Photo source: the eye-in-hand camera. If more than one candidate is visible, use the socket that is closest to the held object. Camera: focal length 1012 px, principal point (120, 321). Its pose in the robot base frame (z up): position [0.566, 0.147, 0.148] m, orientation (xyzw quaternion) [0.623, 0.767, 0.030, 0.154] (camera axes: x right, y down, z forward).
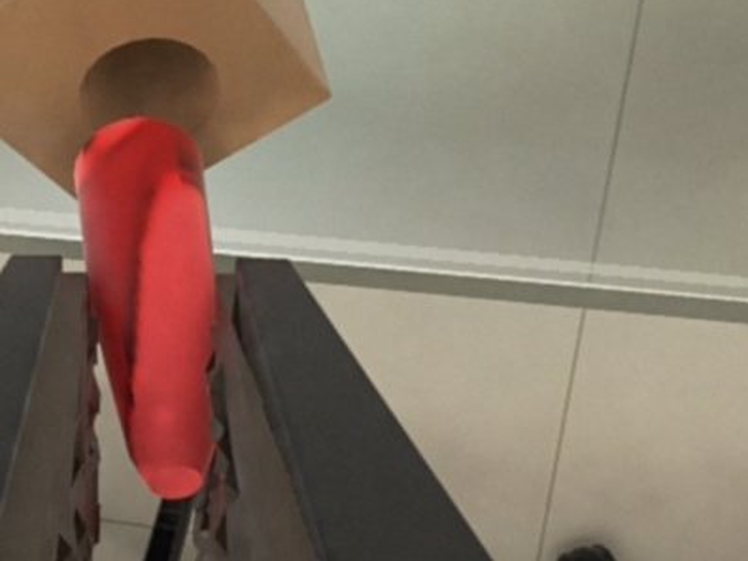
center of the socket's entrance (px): (149, 96)
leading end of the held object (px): (139, 172)
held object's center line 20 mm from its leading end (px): (159, 342)
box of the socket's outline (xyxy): [78, 37, 221, 149]
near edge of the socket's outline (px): (143, 38)
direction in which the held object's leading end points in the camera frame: [-0.06, -0.72, 0.70]
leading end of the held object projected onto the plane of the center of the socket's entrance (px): (133, 125)
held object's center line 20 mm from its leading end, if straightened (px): (161, 365)
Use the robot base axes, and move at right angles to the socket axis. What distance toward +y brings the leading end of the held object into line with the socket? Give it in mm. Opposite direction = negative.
+1.2
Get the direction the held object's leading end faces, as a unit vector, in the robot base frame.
[-0.48, -0.32, -0.82]
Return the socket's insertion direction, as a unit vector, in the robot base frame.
[-0.58, -0.33, -0.74]
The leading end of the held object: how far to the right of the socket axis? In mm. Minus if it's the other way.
-1.7
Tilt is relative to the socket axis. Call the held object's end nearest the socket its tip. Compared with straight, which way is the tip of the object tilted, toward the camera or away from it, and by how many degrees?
Away from the camera, 8°
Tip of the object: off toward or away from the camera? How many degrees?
Away, 8°
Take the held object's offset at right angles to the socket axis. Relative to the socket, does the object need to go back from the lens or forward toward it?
Forward toward the lens, 3.0 mm.
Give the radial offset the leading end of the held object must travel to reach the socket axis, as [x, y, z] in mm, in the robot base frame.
[-2.8, 1.2, 1.6]
